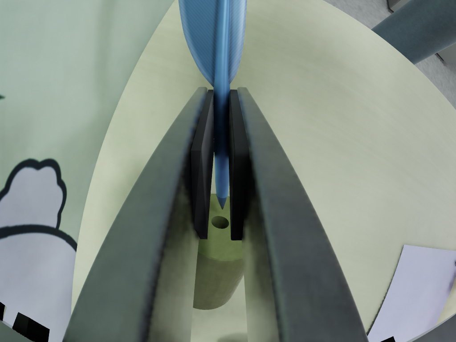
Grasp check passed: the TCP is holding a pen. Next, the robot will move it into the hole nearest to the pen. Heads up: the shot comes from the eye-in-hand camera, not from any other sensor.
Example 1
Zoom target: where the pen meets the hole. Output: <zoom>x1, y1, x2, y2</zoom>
<zoom>170, 150, 270, 250</zoom>
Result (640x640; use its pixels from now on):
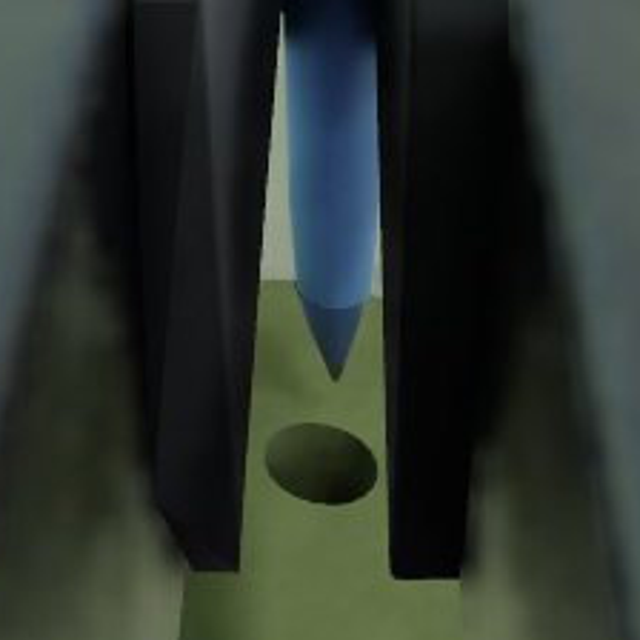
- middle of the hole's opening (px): [321, 462]
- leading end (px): [335, 379]
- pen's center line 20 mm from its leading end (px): [330, 159]
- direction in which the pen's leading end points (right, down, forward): [0.01, 0.88, 0.47]
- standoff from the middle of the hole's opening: 4.6 mm
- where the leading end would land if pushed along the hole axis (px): [324, 419]
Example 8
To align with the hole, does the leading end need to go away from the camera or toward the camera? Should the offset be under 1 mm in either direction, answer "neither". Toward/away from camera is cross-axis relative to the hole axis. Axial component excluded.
toward
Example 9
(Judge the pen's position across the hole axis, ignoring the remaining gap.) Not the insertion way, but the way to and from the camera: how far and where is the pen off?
4.9 mm too far from the camera
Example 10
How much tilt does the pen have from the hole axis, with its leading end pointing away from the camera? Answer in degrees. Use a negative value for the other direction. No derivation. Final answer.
-2
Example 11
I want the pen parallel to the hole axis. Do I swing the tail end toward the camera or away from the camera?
toward
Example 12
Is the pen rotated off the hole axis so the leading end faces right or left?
right
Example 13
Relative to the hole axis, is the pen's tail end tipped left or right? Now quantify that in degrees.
13 degrees left
